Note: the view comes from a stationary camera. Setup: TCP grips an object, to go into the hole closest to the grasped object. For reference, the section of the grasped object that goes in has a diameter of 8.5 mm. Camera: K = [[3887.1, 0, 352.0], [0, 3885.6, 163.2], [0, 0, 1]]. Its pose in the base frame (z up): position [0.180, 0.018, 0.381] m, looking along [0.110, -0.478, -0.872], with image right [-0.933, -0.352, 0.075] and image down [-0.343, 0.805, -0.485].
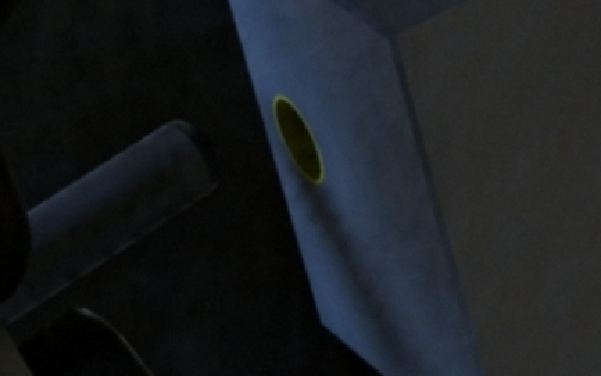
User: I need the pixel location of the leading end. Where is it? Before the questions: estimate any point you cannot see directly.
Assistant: x=210, y=143
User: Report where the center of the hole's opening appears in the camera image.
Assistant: x=298, y=139
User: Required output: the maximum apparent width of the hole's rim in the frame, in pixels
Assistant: 89 px
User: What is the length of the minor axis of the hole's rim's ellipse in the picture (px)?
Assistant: 26 px
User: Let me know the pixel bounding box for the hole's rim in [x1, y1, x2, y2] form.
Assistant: [275, 98, 321, 180]
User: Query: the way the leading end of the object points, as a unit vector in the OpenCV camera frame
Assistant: [0.74, -0.49, 0.47]
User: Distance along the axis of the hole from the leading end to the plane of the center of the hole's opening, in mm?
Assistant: 8.0 mm
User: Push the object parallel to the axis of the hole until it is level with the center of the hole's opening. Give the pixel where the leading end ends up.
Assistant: x=277, y=112
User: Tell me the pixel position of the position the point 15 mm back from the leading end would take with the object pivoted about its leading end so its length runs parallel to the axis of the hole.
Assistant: x=84, y=204
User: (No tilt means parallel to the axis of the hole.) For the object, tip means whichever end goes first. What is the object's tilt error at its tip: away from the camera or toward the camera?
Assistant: The tip is off by 10.4° away from the camera.
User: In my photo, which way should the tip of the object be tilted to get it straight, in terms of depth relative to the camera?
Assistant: Toward the camera
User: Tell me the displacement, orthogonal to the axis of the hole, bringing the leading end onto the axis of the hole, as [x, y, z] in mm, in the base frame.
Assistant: [-3.3, 2.7, 0.8]
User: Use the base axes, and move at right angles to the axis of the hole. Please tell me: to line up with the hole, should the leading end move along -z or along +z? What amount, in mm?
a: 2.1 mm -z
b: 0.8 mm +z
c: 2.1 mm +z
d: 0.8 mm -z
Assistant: b
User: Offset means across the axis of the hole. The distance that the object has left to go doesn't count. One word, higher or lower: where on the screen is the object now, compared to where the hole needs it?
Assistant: higher
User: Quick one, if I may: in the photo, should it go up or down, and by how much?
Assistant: Down, 3.5 mm
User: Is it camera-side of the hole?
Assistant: No.
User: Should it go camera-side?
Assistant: Yes.
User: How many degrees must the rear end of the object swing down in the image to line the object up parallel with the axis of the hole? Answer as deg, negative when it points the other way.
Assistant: -6.5
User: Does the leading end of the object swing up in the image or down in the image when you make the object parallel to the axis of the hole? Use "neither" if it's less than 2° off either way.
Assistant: down
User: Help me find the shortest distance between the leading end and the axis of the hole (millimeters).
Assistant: 4.3 mm
